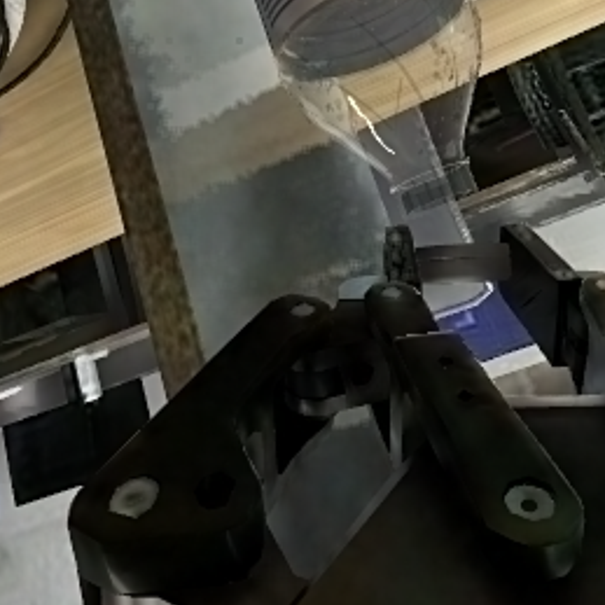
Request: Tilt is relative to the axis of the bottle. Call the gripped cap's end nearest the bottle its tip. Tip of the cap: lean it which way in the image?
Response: Left
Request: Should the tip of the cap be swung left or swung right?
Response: It should be swung left.
